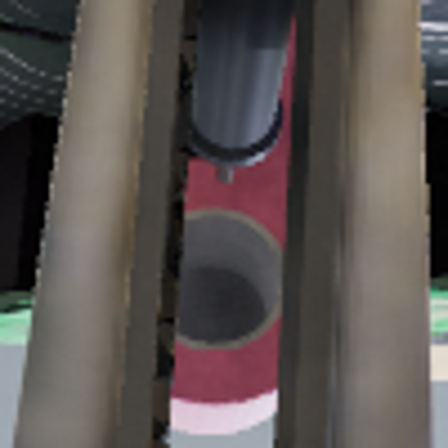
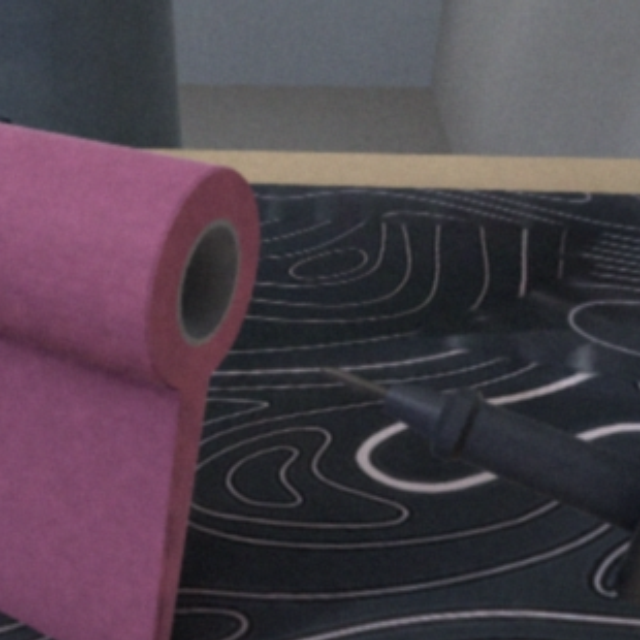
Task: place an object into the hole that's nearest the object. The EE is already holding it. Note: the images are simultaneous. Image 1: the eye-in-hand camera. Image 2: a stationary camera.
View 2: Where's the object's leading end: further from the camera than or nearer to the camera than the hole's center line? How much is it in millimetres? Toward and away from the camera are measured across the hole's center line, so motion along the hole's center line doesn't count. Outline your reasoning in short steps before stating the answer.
Leading end at (318, 367), hole at (210, 283)
Gap along the axis ≈ 16.3 mm
Pushed straight in, it lands at (211, 335)
Its miss has a component of 14.2 px further from the camera
Scale that way ≈ 3.09 px/mm
Offset = 14.2 / 3.09 = 4.6 mm
Answer: Further, 4.6 mm

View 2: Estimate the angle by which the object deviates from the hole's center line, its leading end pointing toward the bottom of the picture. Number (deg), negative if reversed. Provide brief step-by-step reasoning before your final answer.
Leading end at (318, 367)
30 mm back along its center line: (543, 459)
If it were straight, that would be at (554, 436)
The difference has a component of 25.9 px toward the bottom of the picture
At about 8.4 px/mm, that's 25.9 / 8.4 = 3.1 mm
Its tail end leans asin(3.1 / 30) = 6° that way, so its leading end points toward the top of the picture
Answer: -6

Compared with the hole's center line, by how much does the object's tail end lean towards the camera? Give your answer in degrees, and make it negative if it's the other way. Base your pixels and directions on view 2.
-4

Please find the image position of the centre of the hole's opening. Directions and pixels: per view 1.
(213, 279)

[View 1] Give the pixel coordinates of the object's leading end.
(224, 182)

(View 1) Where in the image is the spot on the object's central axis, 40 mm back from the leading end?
(242, 26)

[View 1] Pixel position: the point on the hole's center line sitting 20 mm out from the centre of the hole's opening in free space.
(216, 249)

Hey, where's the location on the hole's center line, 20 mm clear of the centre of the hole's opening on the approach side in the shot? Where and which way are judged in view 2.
(350, 320)

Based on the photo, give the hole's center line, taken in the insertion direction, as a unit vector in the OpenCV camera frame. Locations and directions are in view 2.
[-0.88, -0.30, 0.38]

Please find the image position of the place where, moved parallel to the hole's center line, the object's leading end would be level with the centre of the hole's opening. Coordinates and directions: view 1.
(221, 212)
